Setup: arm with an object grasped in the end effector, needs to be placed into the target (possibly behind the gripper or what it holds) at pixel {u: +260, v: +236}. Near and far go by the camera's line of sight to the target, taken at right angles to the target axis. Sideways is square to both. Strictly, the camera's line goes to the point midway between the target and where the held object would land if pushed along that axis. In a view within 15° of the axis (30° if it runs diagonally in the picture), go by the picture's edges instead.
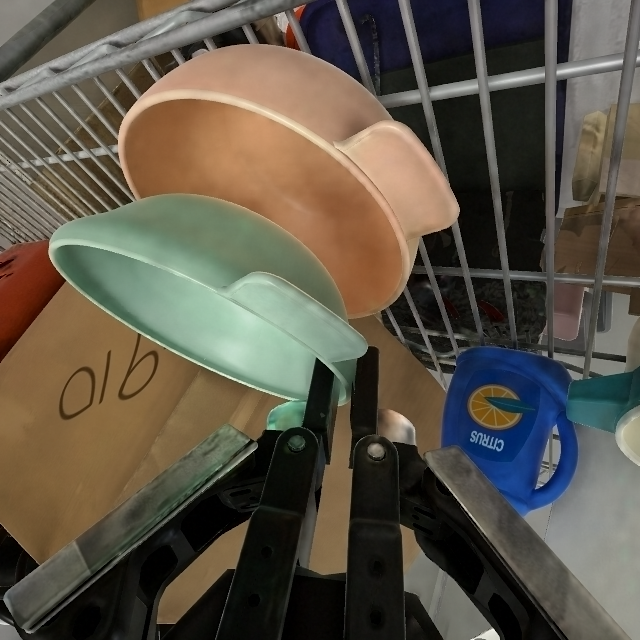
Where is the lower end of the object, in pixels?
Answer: (248, 260)
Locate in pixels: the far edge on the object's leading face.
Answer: (232, 288)
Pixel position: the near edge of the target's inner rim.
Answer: (314, 143)
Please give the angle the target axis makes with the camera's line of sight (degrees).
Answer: 60 deg
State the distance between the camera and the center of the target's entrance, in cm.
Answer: 17.3 cm
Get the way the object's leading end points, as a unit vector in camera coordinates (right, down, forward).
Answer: [0.38, -0.85, 0.36]
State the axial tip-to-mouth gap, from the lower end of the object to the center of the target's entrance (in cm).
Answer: 0.6 cm
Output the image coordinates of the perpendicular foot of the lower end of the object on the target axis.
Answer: (254, 247)
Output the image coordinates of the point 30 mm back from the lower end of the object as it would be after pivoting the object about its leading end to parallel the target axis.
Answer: (214, 320)
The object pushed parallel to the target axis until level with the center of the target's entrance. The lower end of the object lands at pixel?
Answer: (255, 249)
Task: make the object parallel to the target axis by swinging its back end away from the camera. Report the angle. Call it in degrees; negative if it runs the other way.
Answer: -3
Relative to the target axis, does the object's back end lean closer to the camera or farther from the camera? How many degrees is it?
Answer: Farther, 3 deg
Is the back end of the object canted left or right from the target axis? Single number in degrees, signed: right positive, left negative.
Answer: 1
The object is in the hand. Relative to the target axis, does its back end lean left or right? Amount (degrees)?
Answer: Right, 1 deg
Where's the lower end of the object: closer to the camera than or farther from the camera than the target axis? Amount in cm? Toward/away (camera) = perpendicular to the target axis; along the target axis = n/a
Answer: Farther, 1.2 cm
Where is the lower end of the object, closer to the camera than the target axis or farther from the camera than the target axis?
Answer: Farther
